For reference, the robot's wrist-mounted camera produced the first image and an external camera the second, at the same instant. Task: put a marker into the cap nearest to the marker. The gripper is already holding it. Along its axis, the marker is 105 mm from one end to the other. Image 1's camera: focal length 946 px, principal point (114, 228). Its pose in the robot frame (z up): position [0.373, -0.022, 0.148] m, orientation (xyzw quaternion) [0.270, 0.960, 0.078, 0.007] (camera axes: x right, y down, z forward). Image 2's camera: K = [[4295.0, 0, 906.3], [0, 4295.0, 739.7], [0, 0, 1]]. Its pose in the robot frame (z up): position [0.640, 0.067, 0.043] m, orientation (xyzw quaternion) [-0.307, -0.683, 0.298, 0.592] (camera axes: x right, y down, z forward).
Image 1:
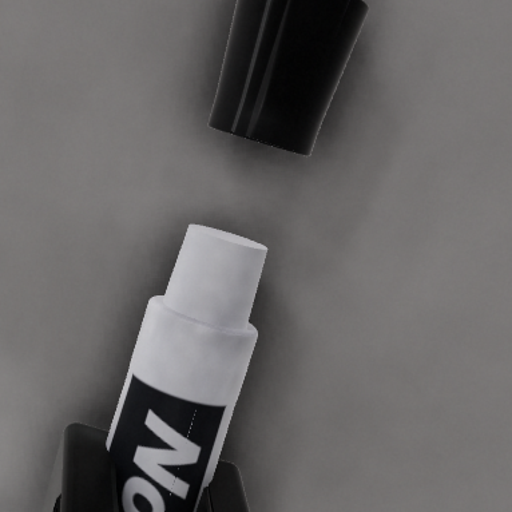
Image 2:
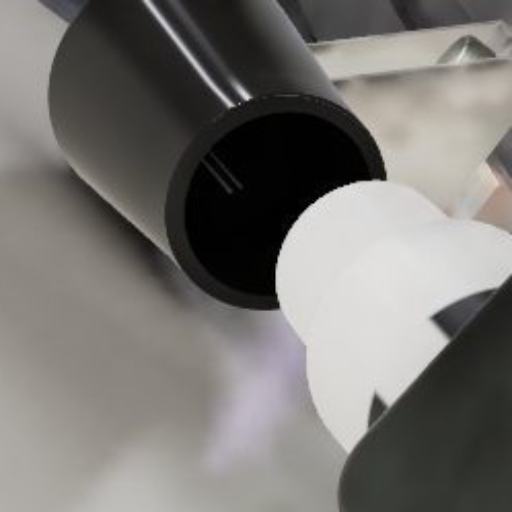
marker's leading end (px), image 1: (228, 236)
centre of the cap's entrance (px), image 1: (257, 141)
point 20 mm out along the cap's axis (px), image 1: (217, 270)
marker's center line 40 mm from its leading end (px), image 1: (151, 485)
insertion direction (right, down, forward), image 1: [0.28, -0.95, -0.13]
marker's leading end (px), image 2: (364, 267)
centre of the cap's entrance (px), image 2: (278, 204)
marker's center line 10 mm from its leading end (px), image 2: (420, 329)
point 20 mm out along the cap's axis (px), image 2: (382, 323)
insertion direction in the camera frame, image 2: [-0.44, -0.47, 0.76]
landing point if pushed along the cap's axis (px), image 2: (290, 184)
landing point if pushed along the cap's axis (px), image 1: (258, 142)
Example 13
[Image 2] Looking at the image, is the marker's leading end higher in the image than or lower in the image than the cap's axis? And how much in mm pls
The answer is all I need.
higher, 1.3 mm
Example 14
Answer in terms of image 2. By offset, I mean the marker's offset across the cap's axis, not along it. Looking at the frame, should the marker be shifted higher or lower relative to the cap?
Lower
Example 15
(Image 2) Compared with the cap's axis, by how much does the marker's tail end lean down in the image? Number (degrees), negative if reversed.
-0.1
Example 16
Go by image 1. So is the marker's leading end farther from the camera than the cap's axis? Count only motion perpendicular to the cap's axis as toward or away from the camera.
no
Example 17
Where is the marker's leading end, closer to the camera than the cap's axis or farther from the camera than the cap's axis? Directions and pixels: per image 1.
closer
